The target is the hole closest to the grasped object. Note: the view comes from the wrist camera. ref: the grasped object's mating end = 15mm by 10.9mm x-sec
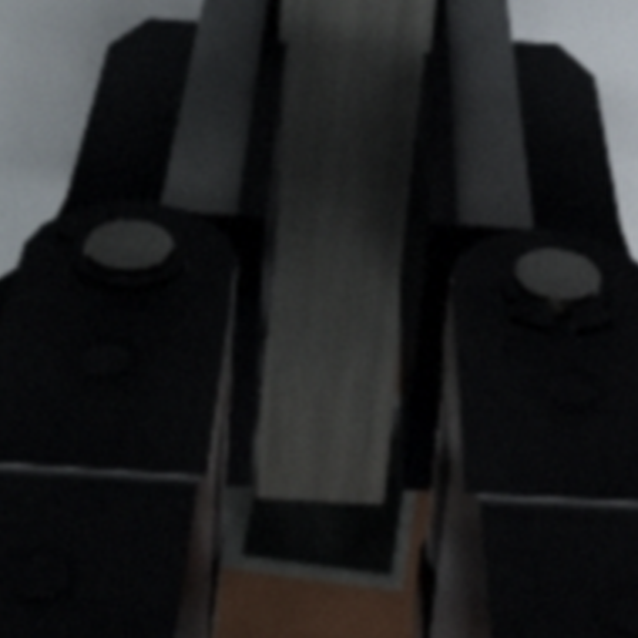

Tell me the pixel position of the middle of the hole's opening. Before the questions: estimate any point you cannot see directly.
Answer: (322,478)
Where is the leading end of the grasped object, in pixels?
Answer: (323,439)
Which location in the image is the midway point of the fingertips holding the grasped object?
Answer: (350,92)
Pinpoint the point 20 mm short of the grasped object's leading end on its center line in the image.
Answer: (336,270)
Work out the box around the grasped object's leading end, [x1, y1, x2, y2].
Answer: [256, 374, 386, 508]
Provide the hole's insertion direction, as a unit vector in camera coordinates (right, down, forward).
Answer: [-0.08, 0.77, 0.63]
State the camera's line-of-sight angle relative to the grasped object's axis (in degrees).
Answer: 43
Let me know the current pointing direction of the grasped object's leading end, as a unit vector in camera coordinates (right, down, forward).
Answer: [-0.09, 0.80, 0.59]
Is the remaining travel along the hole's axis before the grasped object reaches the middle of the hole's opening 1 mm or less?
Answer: no
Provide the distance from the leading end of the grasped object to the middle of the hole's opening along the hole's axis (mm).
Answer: 6
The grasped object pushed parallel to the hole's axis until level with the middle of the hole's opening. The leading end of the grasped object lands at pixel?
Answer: (321,479)
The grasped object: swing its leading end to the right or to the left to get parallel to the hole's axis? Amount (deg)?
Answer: 1° right
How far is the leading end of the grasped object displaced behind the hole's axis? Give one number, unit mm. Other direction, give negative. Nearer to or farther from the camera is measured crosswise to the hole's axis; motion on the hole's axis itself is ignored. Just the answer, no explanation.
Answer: 0
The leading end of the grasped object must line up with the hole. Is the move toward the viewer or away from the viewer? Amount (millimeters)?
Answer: 0 mm
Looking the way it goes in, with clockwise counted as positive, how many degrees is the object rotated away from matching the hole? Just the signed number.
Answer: -6
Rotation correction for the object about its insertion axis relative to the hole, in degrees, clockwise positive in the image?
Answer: +6
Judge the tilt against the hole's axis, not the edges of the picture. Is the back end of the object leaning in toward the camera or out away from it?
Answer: away
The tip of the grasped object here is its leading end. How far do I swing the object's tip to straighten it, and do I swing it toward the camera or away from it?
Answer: 3°, away from the camera
